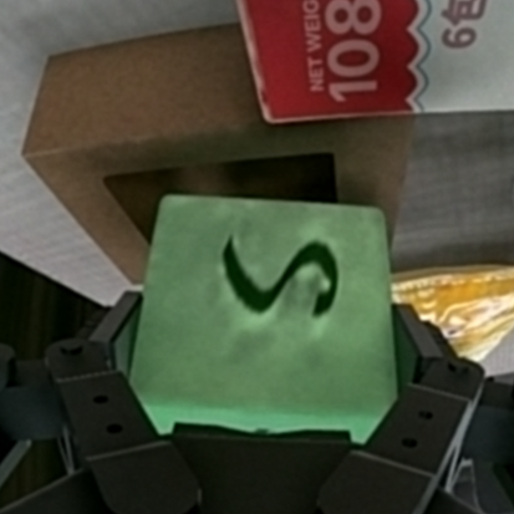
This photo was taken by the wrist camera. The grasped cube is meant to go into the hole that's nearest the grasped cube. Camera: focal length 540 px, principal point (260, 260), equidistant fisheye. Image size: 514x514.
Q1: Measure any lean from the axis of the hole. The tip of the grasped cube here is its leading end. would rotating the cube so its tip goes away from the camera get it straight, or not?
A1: no

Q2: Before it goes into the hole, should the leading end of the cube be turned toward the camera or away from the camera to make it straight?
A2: toward

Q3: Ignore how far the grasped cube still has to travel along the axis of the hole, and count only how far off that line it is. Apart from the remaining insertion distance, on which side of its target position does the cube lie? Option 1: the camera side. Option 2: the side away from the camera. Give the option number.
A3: 2

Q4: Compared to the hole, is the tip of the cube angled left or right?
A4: Right.

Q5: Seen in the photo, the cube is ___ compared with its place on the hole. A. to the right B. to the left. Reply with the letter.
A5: A

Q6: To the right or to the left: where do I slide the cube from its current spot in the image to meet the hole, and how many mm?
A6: To the left, 11.6 mm

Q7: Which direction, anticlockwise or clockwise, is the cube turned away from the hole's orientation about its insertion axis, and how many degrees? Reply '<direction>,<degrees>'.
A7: clockwise,9.3

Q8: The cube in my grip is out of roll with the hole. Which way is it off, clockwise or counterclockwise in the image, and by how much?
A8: Clockwise, by 9.3°.

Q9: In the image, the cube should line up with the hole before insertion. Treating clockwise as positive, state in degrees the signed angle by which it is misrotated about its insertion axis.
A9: +9.3°
